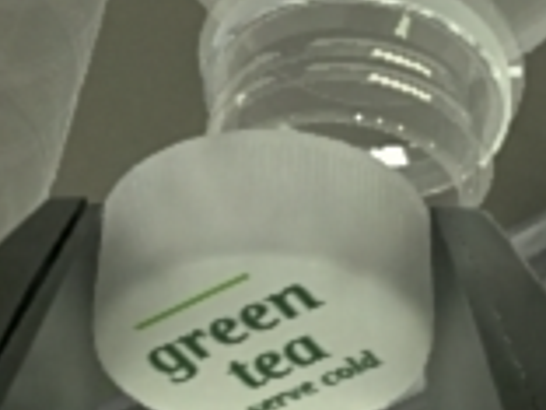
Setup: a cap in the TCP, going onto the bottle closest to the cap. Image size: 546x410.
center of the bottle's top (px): [342, 203]
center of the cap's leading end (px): [266, 236]
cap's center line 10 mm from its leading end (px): [263, 328]
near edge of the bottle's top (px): [358, 113]
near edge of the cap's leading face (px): [280, 128]
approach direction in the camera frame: [0.11, -0.70, 0.70]
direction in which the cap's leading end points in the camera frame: [0.00, -0.72, 0.70]
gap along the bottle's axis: 3.1 mm
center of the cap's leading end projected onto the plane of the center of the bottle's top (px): [271, 210]
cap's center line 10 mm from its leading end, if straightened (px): [250, 326]
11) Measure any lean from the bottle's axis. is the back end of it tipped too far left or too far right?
right
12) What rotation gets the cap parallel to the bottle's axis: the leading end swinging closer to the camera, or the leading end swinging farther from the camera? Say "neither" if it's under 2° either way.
neither
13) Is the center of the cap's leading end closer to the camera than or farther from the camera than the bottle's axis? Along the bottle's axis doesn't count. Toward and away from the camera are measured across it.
farther
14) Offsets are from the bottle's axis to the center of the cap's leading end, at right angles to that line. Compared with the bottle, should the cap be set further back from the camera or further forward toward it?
Further forward
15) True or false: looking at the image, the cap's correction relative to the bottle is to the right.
True
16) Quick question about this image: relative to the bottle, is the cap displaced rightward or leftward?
It's displaced leftward.
